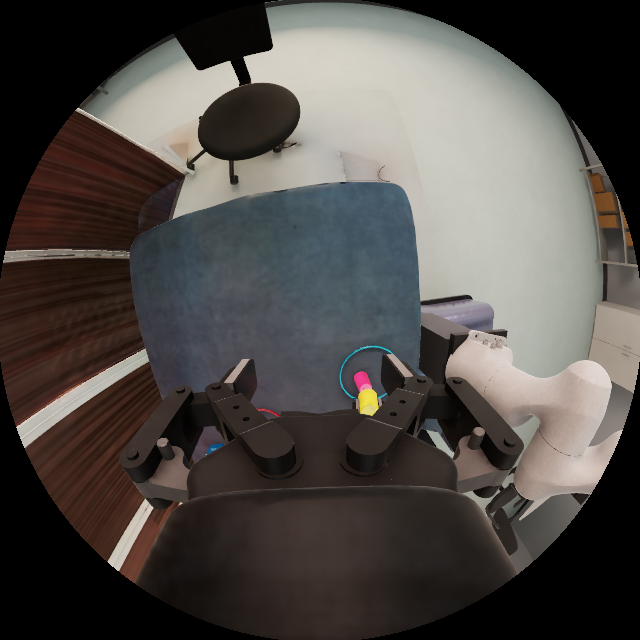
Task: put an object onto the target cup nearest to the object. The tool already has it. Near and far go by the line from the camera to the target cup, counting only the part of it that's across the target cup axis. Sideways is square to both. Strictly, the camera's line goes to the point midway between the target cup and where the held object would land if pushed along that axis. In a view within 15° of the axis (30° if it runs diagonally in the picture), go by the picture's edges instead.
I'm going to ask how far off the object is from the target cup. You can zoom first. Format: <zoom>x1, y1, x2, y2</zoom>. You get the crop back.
<zoom>320, 340, 420, 440</zoom>
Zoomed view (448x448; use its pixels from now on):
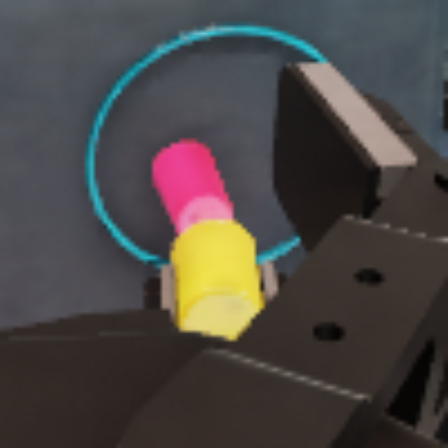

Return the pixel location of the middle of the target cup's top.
(204, 221)

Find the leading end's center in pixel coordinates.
(213, 254)

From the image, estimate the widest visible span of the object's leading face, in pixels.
84

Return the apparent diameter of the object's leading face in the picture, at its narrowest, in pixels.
69

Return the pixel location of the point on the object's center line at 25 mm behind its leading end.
(217, 285)

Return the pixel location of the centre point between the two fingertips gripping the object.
(216, 288)

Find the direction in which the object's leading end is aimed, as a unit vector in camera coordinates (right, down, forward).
[0.13, -0.22, 0.97]

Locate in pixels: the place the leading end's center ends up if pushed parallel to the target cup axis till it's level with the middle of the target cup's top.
(198, 218)

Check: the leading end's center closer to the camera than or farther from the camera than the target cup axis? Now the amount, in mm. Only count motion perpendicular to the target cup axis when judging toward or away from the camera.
Can't tell exactly from this view: probably between 12.0 mm closer and 1.0 mm closer. I'd look again from closer, or from another side.

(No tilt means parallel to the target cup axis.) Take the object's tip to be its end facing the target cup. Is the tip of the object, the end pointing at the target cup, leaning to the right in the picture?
Yes

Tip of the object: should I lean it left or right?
Left.
